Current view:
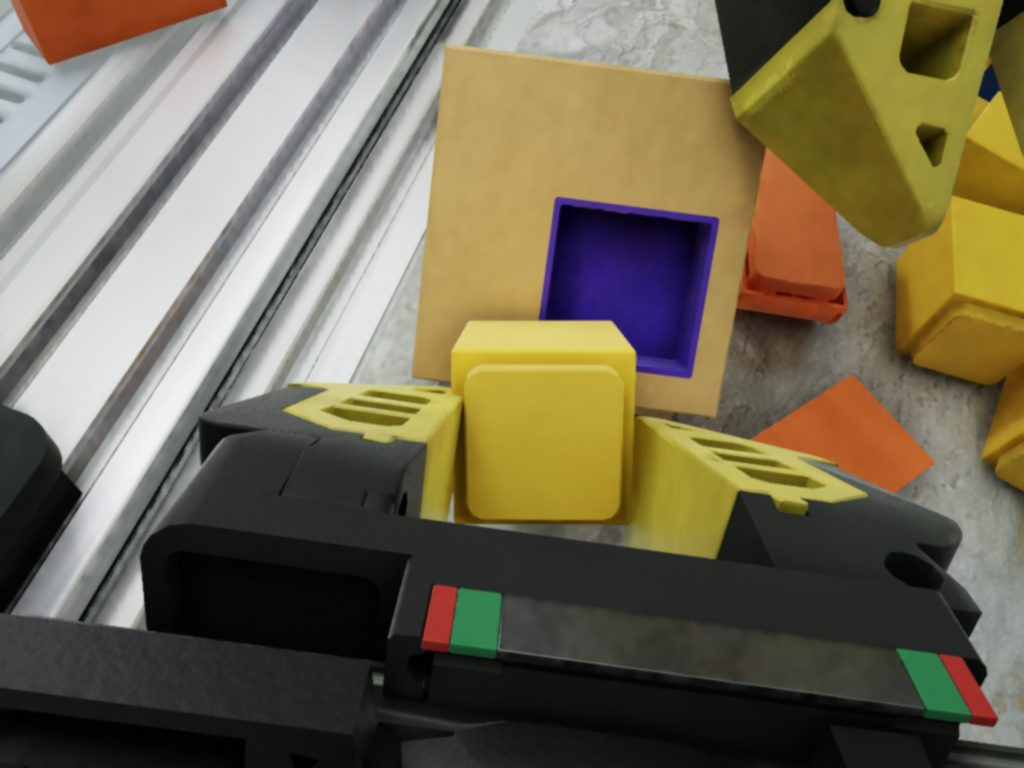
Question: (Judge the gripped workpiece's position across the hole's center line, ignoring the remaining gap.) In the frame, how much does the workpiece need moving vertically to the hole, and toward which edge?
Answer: 22 mm, toward the top edge
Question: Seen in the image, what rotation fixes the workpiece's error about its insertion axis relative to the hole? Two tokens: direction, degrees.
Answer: clockwise 7
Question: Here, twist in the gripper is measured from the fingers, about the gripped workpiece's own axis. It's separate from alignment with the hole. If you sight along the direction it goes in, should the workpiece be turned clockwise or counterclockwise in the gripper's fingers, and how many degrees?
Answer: Clockwise, 8 degrees
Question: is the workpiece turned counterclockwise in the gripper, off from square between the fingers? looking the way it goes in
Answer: yes
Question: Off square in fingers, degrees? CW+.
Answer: -8°
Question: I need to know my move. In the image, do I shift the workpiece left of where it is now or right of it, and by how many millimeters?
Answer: Right of it, 18 mm
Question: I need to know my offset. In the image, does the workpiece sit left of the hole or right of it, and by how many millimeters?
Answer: Left of it, 18 mm
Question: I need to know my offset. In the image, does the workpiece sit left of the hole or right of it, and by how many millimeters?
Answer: Left of it, 18 mm
